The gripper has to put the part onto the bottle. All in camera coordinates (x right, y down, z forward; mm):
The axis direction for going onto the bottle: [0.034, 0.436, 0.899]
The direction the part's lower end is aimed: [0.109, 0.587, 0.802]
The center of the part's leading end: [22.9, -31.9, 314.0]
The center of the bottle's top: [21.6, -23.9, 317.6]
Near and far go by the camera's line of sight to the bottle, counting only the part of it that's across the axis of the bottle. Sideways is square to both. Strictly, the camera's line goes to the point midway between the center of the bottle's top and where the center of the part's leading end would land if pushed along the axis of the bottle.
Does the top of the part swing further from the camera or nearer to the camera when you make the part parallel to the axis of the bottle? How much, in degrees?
nearer, 10°
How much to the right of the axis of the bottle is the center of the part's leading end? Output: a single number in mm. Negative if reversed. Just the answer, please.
1
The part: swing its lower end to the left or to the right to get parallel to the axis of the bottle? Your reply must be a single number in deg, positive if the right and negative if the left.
-5
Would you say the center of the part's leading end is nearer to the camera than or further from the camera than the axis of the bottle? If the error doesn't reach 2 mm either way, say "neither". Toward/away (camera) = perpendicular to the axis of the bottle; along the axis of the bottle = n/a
further
